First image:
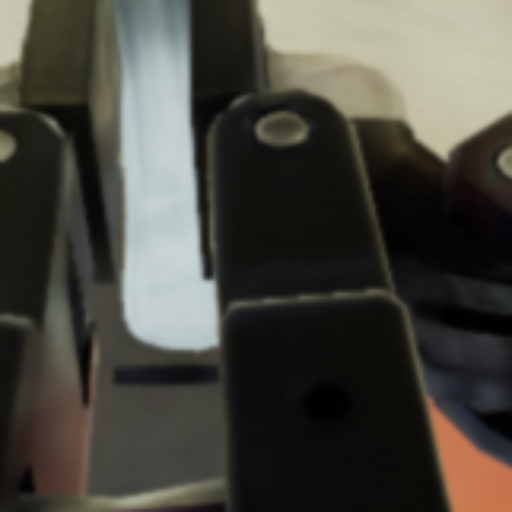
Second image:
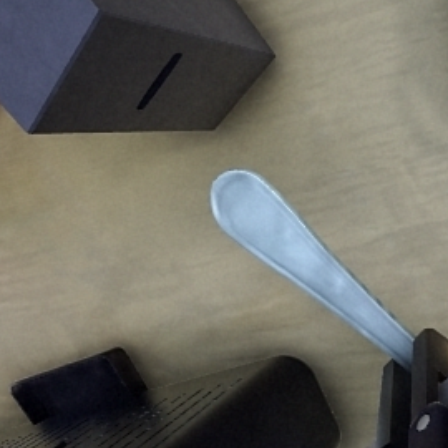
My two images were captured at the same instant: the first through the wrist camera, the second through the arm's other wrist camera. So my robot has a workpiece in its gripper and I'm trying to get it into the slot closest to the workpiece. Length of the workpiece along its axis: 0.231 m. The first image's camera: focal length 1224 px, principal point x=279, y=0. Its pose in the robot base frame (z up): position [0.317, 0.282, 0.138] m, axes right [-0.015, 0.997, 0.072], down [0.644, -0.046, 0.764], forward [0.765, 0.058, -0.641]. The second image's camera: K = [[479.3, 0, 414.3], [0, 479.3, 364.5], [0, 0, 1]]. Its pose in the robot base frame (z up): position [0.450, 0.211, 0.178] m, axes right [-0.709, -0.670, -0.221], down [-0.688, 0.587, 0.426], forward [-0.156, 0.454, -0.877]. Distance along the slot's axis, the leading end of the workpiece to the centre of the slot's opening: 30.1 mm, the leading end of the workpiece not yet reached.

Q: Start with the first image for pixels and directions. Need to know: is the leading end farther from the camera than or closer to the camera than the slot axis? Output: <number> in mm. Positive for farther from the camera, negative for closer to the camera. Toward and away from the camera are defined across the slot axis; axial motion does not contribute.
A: -7
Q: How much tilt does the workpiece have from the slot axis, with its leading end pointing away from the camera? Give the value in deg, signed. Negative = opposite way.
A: -1.0
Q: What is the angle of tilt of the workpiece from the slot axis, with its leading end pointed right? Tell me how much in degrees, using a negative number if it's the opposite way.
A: 10.2
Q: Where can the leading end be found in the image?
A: x=196, y=343
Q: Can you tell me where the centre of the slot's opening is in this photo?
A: x=171, y=374
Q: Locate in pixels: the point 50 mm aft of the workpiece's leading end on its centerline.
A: x=174, y=158
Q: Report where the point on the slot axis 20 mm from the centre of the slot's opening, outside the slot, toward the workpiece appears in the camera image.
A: x=182, y=326
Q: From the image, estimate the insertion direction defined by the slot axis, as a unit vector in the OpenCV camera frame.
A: [-0.16, 0.64, 0.75]
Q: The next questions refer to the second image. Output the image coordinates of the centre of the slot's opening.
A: x=158, y=82
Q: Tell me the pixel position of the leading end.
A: x=215, y=181
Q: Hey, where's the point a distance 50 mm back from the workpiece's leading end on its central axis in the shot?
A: x=353, y=303
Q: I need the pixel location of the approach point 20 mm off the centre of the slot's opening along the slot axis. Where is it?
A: x=209, y=145
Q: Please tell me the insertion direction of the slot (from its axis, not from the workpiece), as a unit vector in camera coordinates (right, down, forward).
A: [-0.60, -0.77, -0.22]
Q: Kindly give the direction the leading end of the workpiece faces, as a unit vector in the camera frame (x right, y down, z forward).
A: [-0.73, -0.65, -0.20]
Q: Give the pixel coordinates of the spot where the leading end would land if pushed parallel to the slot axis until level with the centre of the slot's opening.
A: x=135, y=82
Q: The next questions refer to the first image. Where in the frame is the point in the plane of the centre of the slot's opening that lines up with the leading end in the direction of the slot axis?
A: x=178, y=416
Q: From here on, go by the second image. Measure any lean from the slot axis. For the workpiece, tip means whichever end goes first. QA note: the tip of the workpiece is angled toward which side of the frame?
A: Left
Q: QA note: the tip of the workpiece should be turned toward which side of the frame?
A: Right
